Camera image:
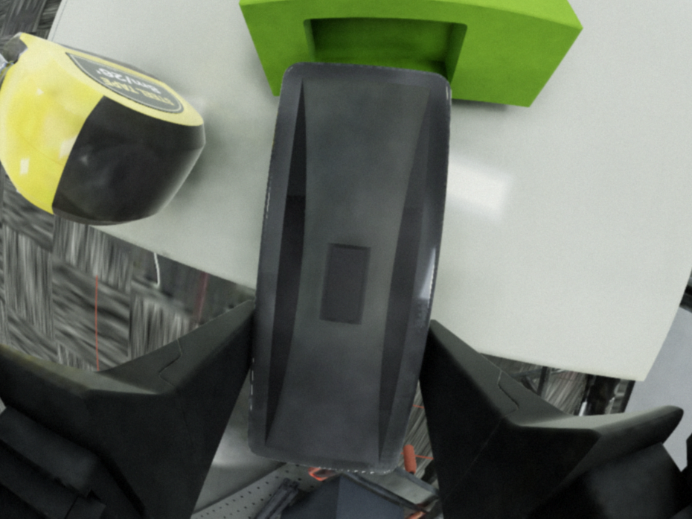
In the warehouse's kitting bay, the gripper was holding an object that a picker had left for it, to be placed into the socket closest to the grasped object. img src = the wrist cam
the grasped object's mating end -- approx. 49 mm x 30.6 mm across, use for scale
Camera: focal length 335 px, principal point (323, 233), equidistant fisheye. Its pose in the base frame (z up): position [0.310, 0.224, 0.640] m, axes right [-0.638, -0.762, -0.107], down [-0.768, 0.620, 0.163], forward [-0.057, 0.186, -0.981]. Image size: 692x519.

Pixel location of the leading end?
(369, 84)
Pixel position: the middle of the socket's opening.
(385, 53)
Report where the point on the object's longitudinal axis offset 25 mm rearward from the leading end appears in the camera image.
(362, 158)
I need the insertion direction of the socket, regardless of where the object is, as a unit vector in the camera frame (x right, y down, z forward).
[0.05, -0.97, 0.24]
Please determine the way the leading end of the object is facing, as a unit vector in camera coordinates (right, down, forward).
[0.11, -0.99, -0.02]
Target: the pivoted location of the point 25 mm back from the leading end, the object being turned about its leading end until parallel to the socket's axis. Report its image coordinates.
(370, 151)
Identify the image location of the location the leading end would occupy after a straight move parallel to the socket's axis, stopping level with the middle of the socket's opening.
(368, 63)
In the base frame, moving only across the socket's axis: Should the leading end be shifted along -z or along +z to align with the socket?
+z
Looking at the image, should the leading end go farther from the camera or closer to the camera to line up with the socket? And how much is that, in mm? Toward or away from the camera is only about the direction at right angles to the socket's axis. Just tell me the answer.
4.6 mm closer
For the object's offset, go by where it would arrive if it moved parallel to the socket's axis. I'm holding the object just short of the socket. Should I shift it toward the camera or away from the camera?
I should shift it toward the camera.
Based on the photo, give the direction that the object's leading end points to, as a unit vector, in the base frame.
[0.69, -0.70, -0.16]
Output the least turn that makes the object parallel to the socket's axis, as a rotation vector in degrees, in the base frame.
[11, 10, 5]
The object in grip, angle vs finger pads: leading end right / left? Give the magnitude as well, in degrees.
0.2 deg right
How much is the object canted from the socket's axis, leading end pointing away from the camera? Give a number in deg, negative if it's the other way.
-14.0
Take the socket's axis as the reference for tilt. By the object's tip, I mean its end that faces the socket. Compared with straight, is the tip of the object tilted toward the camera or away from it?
The tip is tilted 14.0° toward the camera.
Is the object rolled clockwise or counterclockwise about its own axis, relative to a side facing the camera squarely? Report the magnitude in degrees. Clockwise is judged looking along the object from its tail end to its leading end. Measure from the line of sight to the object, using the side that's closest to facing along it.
1.1 deg counterclockwise
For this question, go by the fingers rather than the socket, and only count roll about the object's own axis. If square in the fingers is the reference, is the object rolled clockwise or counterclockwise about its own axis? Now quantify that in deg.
4.6 deg counterclockwise
